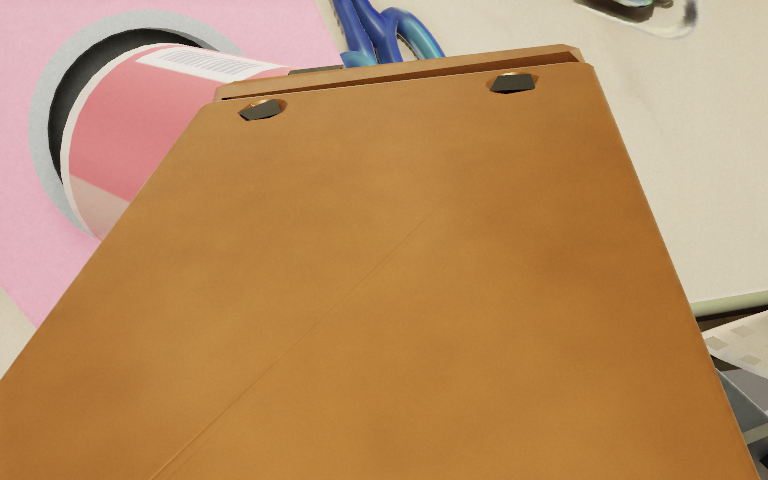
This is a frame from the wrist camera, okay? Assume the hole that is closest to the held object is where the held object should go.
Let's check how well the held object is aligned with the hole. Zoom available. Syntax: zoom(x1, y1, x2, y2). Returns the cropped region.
zoom(0, 0, 420, 420)
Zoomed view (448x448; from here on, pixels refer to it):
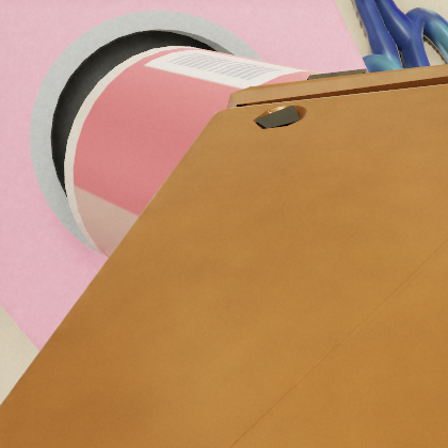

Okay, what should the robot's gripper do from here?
Swing the held object's back end 17.8 degrees closer to the camera, pivoting on its leading end. Shift the held object 6 mm up in the image. Then guide it straight in.

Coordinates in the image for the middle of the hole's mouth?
(172, 145)

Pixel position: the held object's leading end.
(179, 165)

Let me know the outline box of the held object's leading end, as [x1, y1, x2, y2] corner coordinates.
[64, 46, 271, 275]

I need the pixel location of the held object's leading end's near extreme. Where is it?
(72, 125)

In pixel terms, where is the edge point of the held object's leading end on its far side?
(264, 196)

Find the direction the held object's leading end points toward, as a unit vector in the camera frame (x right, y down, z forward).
[-0.74, -0.28, 0.62]

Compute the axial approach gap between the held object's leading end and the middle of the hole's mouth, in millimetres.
17 mm

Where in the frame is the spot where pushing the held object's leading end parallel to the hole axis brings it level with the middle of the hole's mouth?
(167, 160)
